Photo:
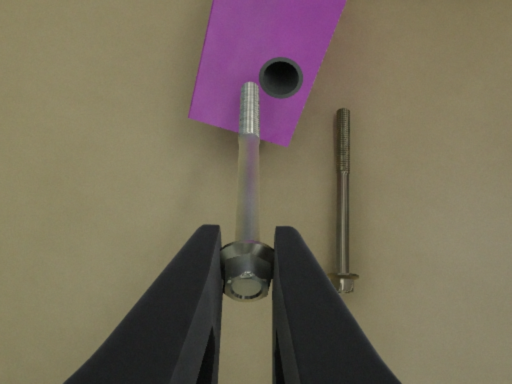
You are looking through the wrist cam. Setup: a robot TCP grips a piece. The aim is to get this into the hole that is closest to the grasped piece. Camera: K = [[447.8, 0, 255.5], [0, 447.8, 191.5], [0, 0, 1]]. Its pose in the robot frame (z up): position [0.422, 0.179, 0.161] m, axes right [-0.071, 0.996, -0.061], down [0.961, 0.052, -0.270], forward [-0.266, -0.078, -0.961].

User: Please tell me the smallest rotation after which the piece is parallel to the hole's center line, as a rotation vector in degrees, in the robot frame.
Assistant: [3, -1, -4]
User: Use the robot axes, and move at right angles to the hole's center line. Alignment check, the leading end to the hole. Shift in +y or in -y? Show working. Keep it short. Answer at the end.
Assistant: Move right ≈ 7.4 mm, along [0.09, 0.99, -0.13]
Move away from the camera ≈ -3.1 mm, along [0.57, -0.15, -0.81]
y: 7.4 × 0.99 + -3.1 × -0.15 = 7.8 mm
=> +y
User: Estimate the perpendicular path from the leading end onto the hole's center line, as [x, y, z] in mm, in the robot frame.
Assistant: [-1.1, 7.8, 1.6]
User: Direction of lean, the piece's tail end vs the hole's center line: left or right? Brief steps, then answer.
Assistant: Leading end at (250,89)
50 mm back along its center line: (247,224)
If it were straight, that would be at (220,220)
The difference has a component of 27.9 px right
At about 5.77 px/mm, that's 27.9 / 5.77 = 4.8 mm
Its tail end leans asin(4.8 / 50) = 6° that way, so its leading end points left
=> Right
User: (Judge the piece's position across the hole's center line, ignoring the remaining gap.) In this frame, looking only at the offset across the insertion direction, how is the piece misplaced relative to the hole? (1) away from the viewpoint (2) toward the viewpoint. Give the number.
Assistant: 1
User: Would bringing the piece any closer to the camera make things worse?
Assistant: No
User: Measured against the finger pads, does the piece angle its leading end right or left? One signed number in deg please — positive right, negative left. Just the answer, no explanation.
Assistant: -1
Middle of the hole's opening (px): (280,78)
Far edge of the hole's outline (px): (277,94)
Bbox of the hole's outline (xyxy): [263, 61, 298, 94]
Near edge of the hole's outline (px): (284,61)
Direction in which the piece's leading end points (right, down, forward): [0.00, -0.65, 0.76]
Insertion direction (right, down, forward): [0.09, -0.63, 0.77]
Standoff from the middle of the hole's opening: 2.7 mm
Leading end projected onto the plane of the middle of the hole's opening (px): (251,84)
